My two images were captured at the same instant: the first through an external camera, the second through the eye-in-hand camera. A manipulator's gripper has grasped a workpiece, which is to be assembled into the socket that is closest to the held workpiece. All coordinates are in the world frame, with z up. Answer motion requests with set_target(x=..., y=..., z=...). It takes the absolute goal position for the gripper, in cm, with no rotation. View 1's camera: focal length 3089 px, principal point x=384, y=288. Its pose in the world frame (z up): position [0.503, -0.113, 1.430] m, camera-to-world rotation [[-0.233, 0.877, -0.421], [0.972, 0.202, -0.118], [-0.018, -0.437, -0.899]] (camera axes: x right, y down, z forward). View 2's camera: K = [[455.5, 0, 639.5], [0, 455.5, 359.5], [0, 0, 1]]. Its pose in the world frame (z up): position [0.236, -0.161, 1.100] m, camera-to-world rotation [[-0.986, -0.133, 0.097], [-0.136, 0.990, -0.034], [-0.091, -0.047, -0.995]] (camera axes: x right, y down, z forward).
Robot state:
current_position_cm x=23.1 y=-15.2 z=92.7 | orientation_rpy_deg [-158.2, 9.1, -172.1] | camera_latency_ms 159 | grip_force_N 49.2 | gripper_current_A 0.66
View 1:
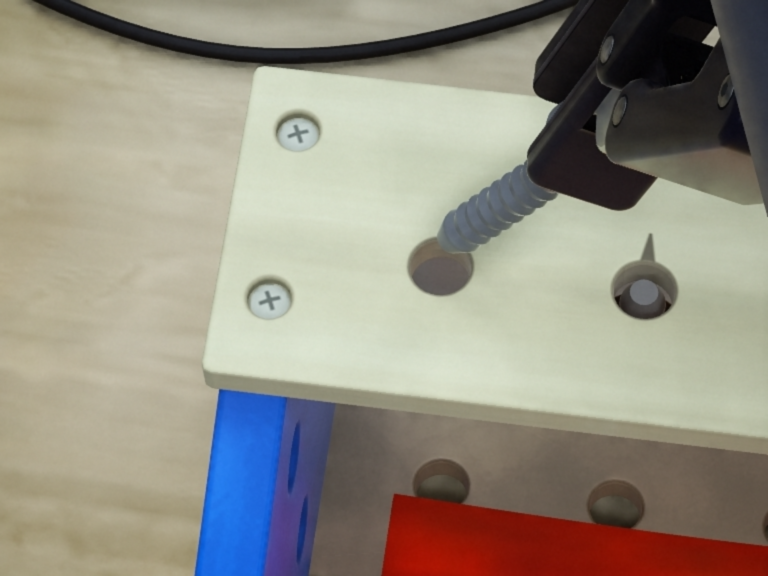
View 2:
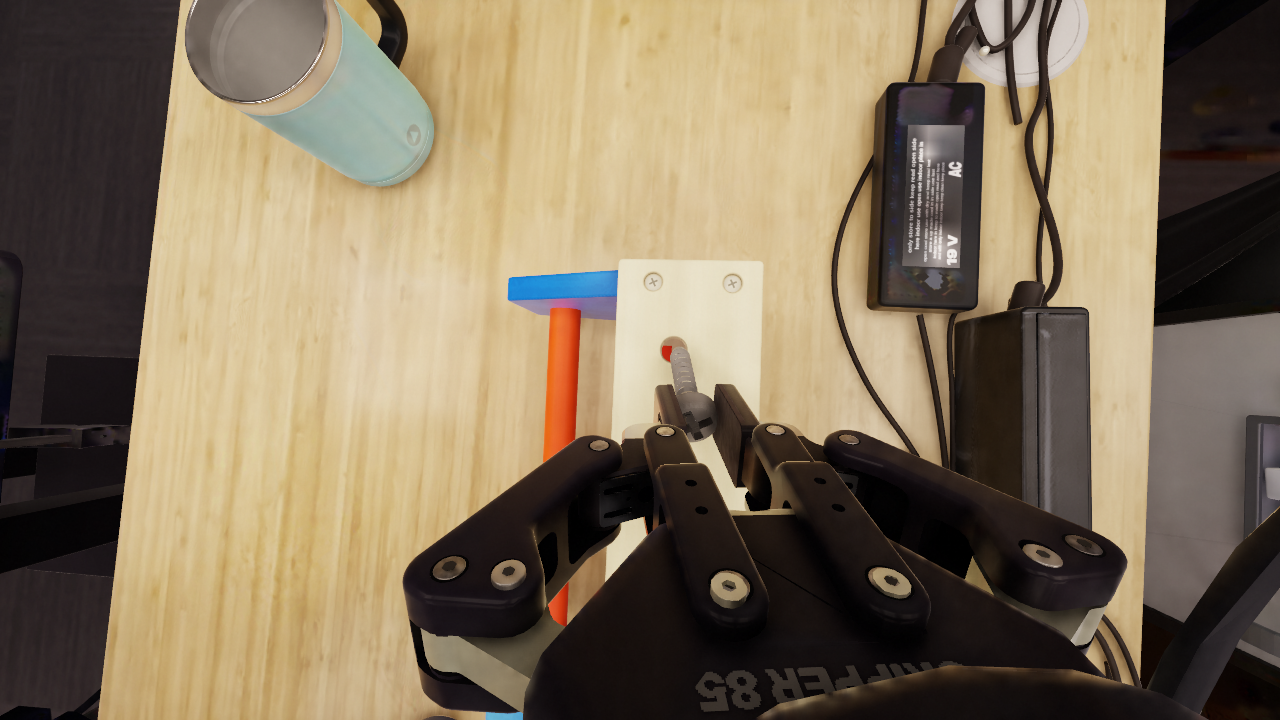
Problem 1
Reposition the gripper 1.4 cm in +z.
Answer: set_target(x=23.1, y=-15.2, z=94.1)
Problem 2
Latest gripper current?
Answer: 0.66 A
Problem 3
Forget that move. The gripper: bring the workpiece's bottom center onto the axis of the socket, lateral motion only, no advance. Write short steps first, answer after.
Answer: Now at x=23.1 y=-15.2 z=92.7
Move by x=0.3 y=-0.1 z=0.0
x: 23.1 + 0.3 = 23.4
y: -15.2 - 0.1 = -15.3
z: 92.7 + 0.0 = 92.7
Final answer: set_target(x=23.4, y=-15.3, z=92.7)
